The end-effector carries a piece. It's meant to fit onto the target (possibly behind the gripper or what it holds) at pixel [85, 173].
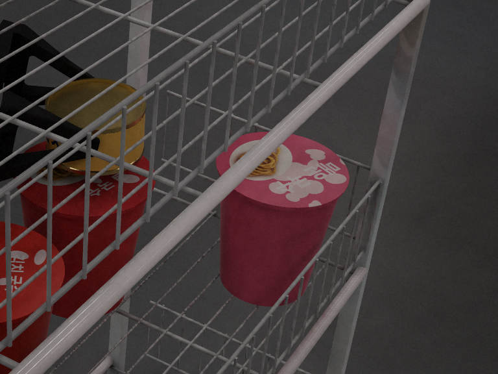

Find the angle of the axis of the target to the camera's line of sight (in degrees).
56

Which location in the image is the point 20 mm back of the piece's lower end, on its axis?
(95, 125)

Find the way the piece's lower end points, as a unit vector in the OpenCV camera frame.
[-0.09, 0.81, 0.57]

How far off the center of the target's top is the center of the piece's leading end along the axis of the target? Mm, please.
24.1 mm

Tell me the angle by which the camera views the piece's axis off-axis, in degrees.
57

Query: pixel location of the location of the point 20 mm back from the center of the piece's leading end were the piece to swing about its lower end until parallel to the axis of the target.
(96, 125)

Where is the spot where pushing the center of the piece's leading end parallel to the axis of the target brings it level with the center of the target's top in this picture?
(94, 173)

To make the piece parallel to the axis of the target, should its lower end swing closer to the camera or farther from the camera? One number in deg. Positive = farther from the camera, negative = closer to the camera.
0

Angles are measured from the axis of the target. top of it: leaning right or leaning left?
left

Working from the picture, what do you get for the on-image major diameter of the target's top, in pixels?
143

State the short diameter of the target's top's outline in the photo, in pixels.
80

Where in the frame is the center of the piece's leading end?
(95, 147)
